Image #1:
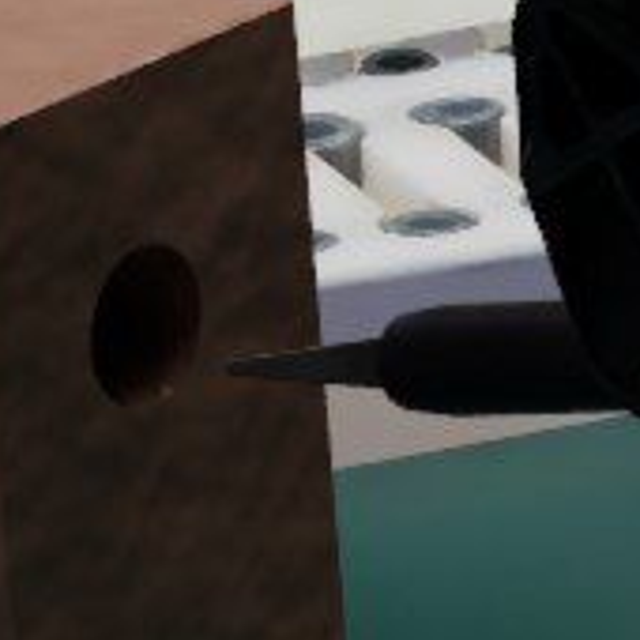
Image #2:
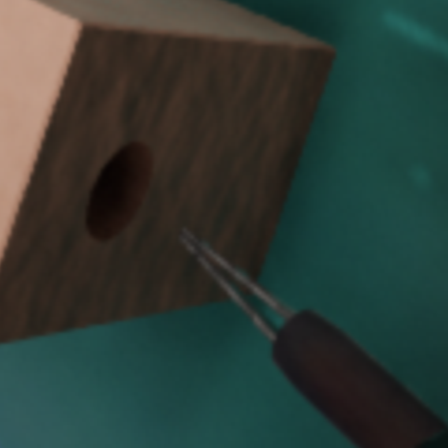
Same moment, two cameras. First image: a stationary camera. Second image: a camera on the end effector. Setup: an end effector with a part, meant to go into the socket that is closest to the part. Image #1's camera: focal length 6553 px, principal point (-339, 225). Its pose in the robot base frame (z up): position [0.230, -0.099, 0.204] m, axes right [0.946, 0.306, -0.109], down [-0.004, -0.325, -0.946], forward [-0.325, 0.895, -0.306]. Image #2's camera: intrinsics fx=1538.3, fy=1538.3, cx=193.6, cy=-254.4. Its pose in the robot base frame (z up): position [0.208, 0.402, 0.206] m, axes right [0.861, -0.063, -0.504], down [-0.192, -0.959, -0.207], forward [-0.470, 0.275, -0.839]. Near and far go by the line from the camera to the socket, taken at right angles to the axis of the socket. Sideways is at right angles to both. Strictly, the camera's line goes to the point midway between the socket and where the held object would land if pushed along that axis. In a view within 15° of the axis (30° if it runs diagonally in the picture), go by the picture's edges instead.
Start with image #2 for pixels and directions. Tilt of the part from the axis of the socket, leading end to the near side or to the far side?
Far side
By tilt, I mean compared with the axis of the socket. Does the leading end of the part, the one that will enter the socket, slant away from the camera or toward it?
away
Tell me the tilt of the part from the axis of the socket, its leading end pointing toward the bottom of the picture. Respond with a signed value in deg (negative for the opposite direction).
-11
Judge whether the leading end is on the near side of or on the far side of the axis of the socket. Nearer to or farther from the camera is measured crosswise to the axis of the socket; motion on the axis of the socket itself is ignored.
Far side
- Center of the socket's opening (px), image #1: (146, 326)
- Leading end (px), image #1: (231, 367)
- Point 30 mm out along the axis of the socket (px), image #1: (429, 383)
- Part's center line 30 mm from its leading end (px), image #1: (472, 359)
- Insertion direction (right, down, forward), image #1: [-0.71, -0.14, 0.69]
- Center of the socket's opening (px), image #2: (120, 191)
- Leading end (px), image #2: (182, 232)
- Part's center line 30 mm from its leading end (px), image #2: (335, 373)
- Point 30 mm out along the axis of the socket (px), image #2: (305, 290)
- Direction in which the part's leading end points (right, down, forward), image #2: [-0.61, -0.33, 0.72]
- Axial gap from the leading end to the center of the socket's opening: 10.2 mm
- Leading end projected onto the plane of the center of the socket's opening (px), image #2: (123, 200)
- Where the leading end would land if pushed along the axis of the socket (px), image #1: (137, 348)
